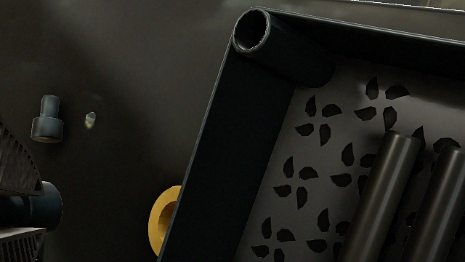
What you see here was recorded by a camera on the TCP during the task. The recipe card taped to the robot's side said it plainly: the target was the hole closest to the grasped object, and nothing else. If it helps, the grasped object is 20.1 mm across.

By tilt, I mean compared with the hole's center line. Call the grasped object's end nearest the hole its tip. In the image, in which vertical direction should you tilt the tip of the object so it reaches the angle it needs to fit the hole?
Down
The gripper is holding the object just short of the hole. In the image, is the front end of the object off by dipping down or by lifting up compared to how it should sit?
up
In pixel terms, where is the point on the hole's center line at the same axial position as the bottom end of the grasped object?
(61, 207)
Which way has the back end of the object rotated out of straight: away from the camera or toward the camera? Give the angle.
Toward the camera, 8°
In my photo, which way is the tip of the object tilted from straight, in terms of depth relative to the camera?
Away from the camera
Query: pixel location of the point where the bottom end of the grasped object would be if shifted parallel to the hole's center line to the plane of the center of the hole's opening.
(158, 223)
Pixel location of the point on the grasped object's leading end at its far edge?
(30, 205)
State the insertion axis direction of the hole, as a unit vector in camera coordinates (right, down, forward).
[0.63, 0.24, 0.74]
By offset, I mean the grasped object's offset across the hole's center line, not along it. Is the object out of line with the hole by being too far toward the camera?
No
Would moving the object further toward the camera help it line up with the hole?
Yes
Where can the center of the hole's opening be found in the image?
(173, 223)
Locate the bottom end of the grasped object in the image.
(47, 207)
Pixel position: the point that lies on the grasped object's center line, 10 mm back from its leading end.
(24, 209)
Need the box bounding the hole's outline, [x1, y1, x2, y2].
[157, 200, 189, 246]
